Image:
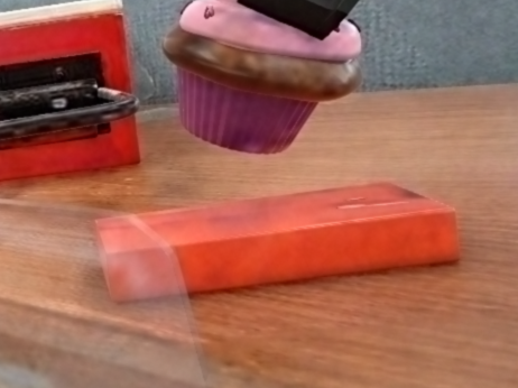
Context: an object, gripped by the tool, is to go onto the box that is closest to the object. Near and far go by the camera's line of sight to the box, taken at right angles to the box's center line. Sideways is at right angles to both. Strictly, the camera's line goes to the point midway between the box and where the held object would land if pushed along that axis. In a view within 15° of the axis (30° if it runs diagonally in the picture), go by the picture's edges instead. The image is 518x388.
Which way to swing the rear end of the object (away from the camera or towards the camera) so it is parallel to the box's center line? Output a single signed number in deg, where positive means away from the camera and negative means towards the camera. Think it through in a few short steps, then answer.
If it were straight, the object would be seen about 79° from end-on
It's seen about 71° from end-on
Its rear end leans 79 - 71 = 8° towards the camera, so its leading end points away from the camera
Answer: 8
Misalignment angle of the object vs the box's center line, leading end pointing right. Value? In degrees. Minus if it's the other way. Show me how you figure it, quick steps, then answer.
Leading end at (232, 133)
30 mm back along its center line: (257, 36)
If it were straight, that would be at (220, 34)
The difference has a component of 36.3 px right
At about 3.79 px/mm, that's 36.3 / 3.79 = 9.6 mm
Its rear end leans asin(9.6 / 30) = 19° that way, so its leading end points left
Answer: -19
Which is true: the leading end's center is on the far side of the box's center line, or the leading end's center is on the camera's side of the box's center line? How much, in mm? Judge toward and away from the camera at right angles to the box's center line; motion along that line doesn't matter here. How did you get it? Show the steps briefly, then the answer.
Leading end at (232, 133), box at (256, 213)
Gap along the axis ≈ 22.8 mm
Pushed straight on, it lands at (241, 207)
Its miss has a component of 5.7 px away from the camera
Scale that way ≈ 1.13 px/mm
Offset = 5.7 / 1.13 = 5.0 mm
Answer: Far side, 5.0 mm
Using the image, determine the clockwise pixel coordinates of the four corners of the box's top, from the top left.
(93, 218), (386, 180), (459, 207), (105, 251)
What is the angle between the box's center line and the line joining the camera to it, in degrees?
71°
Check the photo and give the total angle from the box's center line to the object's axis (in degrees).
20°
